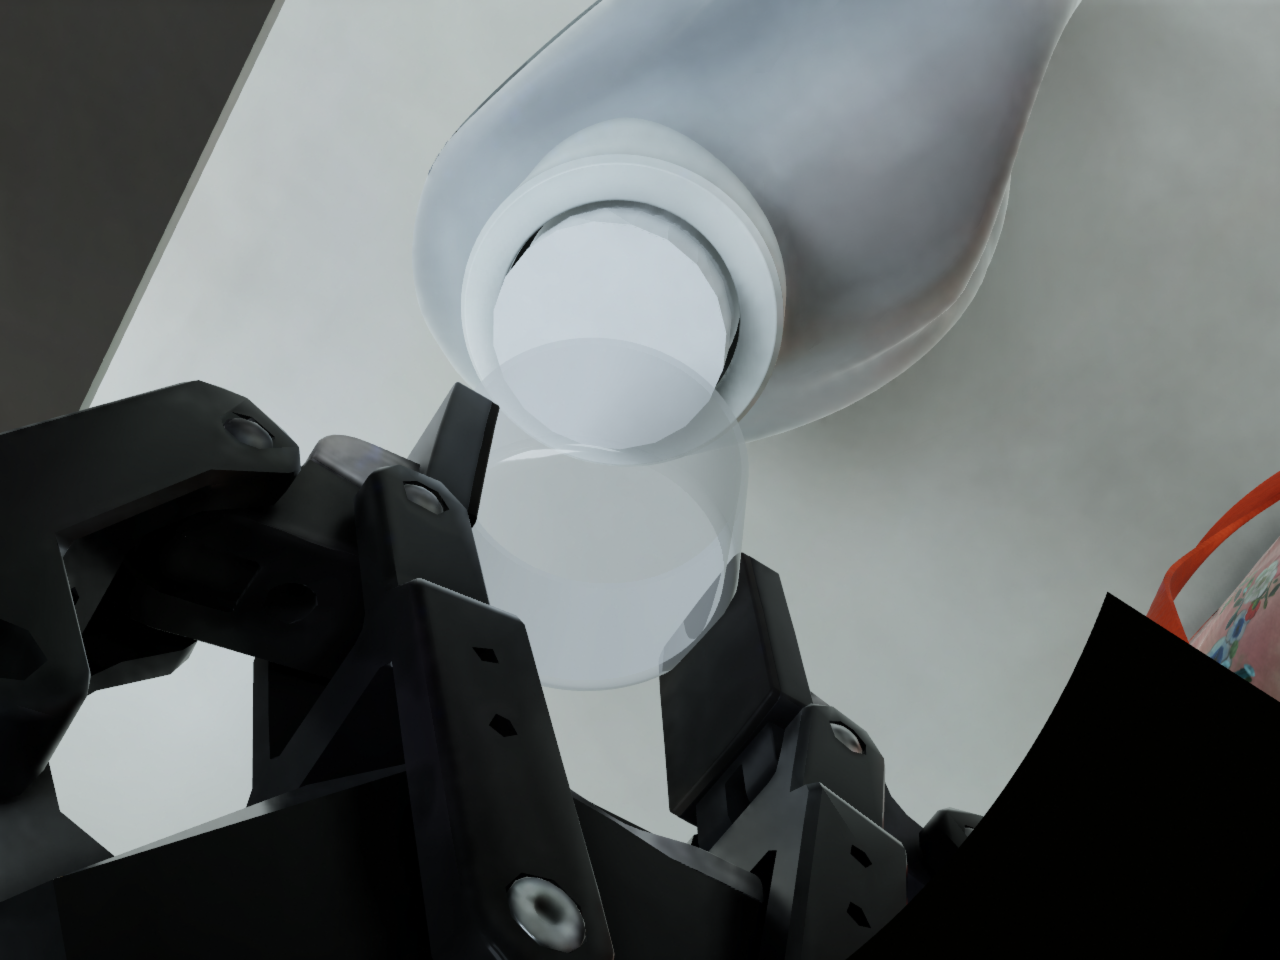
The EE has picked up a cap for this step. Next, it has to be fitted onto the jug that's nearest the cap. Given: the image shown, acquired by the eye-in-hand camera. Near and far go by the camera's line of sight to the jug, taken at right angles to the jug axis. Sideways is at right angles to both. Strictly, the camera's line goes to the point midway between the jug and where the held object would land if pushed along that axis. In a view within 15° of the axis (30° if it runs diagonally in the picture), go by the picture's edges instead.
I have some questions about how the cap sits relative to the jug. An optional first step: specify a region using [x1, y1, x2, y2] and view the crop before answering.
[320, 80, 890, 650]
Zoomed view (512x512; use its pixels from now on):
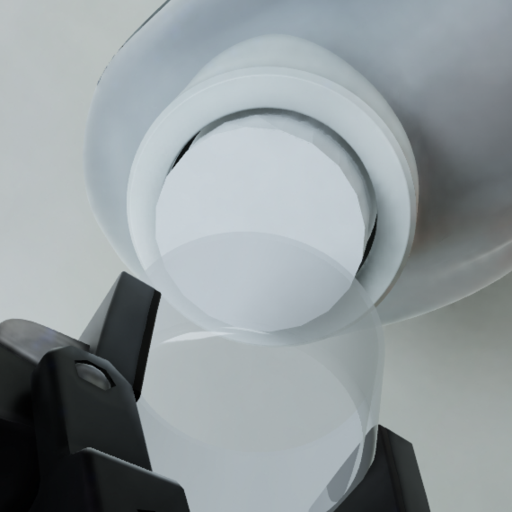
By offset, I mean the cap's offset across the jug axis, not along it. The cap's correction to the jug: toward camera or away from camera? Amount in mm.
Toward camera, 9 mm.
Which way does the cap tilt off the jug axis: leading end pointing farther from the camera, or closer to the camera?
closer
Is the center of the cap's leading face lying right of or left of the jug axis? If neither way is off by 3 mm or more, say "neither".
right
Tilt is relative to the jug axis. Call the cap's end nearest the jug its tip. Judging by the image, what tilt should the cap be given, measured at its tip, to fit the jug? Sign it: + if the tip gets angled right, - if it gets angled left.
8°
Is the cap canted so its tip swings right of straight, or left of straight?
Left
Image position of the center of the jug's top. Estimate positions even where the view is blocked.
x=258, y=233
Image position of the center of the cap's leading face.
x=250, y=350
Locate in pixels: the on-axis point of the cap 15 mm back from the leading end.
x=239, y=401
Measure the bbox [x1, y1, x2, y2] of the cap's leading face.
[117, 231, 384, 454]
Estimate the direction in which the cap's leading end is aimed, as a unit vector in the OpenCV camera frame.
[0.09, -0.55, 0.83]
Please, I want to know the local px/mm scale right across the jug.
5.3
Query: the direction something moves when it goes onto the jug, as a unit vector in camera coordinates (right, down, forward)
[0.16, -0.40, 0.90]
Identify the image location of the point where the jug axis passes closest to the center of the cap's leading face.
x=228, y=283
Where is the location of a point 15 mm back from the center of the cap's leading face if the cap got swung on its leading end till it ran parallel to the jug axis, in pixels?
x=232, y=387
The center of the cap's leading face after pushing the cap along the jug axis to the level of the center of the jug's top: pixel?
x=277, y=293
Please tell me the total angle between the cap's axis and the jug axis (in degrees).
11
